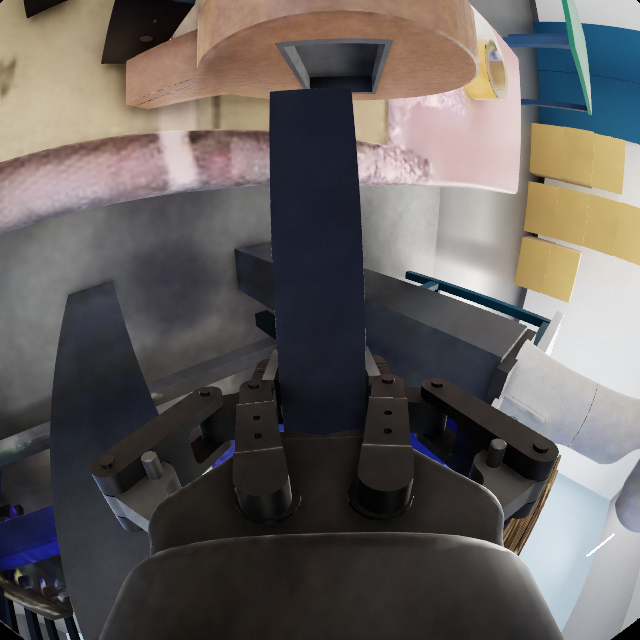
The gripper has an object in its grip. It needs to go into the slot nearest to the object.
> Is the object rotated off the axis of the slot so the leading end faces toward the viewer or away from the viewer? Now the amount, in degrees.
20 degrees away

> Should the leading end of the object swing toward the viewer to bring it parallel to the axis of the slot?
yes
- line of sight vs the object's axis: 62 degrees
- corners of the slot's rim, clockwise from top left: (283, 47), (385, 44), (372, 92), (309, 92)
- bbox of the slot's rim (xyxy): [283, 44, 385, 92]
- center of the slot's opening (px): (338, 73)

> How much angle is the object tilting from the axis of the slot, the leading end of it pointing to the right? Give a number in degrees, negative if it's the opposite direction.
-2

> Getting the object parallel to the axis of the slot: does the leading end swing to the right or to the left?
right
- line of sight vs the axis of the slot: 72 degrees

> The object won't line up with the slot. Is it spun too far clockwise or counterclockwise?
It's spun 7° too far clockwise.

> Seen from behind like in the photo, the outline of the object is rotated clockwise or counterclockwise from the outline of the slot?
clockwise
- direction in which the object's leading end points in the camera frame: [-0.04, -0.99, -0.13]

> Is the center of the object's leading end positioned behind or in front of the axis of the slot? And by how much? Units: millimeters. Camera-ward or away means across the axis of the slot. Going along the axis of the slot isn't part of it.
12 mm behind
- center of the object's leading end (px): (311, 127)
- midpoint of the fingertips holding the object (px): (321, 370)
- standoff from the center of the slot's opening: 28 mm
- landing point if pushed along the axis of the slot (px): (310, 80)
